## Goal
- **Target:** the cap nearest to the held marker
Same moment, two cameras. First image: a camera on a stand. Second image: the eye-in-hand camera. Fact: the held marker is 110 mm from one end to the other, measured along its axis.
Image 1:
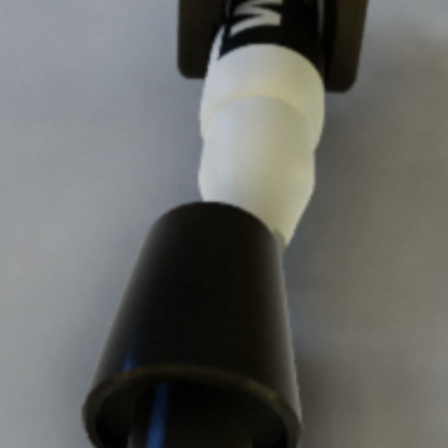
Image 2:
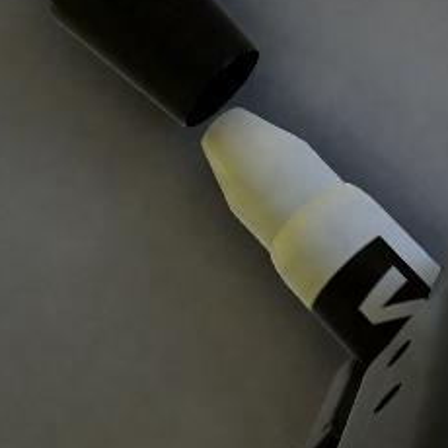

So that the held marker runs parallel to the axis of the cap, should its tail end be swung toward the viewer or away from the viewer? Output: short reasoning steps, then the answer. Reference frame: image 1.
Leading end at (251, 244)
50 mm back along its center line: (272, 19)
If it were straight, that would be at (267, 63)
The difference has a component of 46.0 px toward the viewer
At about 5.26 px/mm, that's 46.0 / 5.26 = 8.7 mm
Its tail end leans asin(8.7 / 50) = 10° that way, so its leading end points away from the viewer
So: Away

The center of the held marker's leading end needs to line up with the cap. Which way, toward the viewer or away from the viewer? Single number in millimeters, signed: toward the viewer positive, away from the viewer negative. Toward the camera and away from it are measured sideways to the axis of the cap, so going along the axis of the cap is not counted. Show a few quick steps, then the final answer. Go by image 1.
Image 1: leading end at (251, 244), cap at (211, 257)
Image 2: leading end at (223, 128), cap at (220, 87)
Let g be the gap along the axis, d the offset away from image 1's camera, and s the offset to the right in image 1
s ≈ 4.3 mm
In image 1 it looks 2.1 mm out along the axis: 0.66 g - 0.75 d + 0.03 s = 2.1
In image 2 it looks 4.1 mm out along the axis: 0.97 g + 0.24 d + 0.06 s = 4.1
Solving: g = 3.8 mm, d = 0.7 mm
So: 0.7

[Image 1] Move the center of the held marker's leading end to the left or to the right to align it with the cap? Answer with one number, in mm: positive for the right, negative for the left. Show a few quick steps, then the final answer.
Leading end at (251, 244), cap at (211, 257)
Gap along the axis ≈ 3.8 mm
Pushed straight in, it lands at (249, 266)
Its miss has a component of 39.1 px to the right
Scale that way ≈ 9.1 px/mm
Offset = 39.1 / 9.1 = 4.3 mm
So: -4.3
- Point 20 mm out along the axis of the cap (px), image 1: (226, 159)
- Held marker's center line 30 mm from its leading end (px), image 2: (363, 278)
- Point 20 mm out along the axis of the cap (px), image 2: (322, 186)
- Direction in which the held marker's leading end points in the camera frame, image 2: [-0.68, -0.73, 0.12]
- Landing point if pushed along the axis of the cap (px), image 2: (204, 109)
